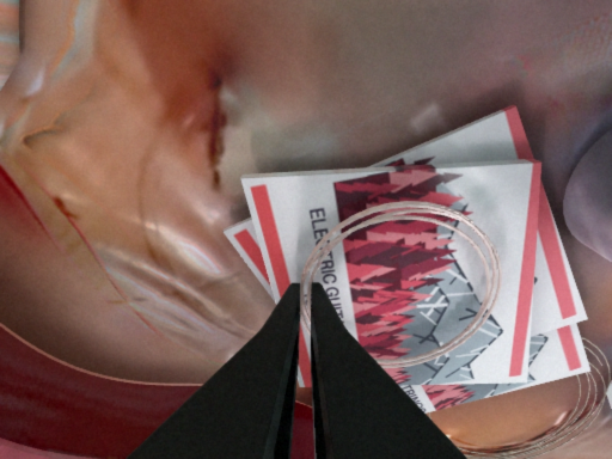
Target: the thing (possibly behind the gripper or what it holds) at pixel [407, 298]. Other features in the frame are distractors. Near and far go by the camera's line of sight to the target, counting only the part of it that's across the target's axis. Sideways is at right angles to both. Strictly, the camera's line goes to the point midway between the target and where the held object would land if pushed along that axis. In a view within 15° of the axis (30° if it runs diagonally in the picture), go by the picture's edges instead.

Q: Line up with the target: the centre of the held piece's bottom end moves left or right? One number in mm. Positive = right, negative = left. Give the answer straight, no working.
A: 1.8
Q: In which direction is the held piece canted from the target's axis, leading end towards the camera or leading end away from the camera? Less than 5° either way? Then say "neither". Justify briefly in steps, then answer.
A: Leading end at [398, 291]
10 mm back along its center line: [406, 310]
If it were straight, that would be at [406, 310]
The difference has a component of 0.2 px towards the camera
At about 2.4 px/mm, that's 0.2 / 2.4 = 0.1 mm
Its tail end leans asin(0.1 / 10) = 1° that way, so its leading end points away from the camera
Answer: neither
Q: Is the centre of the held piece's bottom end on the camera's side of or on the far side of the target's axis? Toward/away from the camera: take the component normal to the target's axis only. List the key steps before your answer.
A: Leading end at [398, 291], target at [407, 298]
Gap along the axis ≈ 5.6 mm
Pushed straight on, it lands at [395, 282]
Its miss has a component of 19.3 px towards the camera
Scale that way ≈ 2.17 px/mm
Offset = 19.3 / 2.17 = 8.9 mm
Answer: Camera's side
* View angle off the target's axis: 41°
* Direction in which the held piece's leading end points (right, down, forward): [0.02, -0.44, 0.90]
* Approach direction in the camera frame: [0.00, -0.44, 0.90]
